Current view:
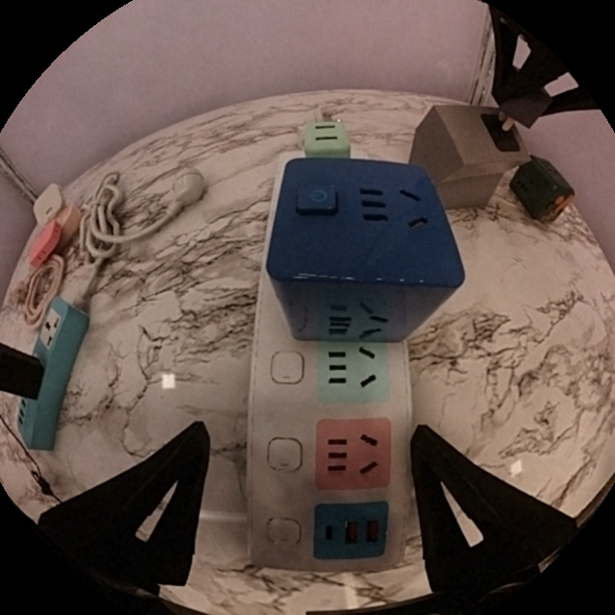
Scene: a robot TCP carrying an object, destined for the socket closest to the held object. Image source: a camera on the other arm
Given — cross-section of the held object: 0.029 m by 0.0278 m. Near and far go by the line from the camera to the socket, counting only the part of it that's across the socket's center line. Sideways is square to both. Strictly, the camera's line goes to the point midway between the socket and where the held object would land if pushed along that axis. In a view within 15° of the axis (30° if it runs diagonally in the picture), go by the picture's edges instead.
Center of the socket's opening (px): (501, 132)
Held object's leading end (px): (501, 124)
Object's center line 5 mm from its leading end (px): (504, 120)
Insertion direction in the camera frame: [0.03, -0.15, 0.99]
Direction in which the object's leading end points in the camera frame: [0.04, 0.16, 0.99]
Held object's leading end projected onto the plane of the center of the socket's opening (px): (498, 127)
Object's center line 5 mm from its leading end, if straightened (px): (505, 122)

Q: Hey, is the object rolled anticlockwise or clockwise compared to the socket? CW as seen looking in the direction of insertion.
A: Clockwise

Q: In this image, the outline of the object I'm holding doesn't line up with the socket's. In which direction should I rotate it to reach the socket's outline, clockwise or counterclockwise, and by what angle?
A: Counterclockwise, 32°.

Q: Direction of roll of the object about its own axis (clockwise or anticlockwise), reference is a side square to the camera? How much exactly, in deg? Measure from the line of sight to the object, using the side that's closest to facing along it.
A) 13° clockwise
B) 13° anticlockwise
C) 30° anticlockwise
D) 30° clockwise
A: C

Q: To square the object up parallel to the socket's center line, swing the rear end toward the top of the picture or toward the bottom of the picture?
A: Down
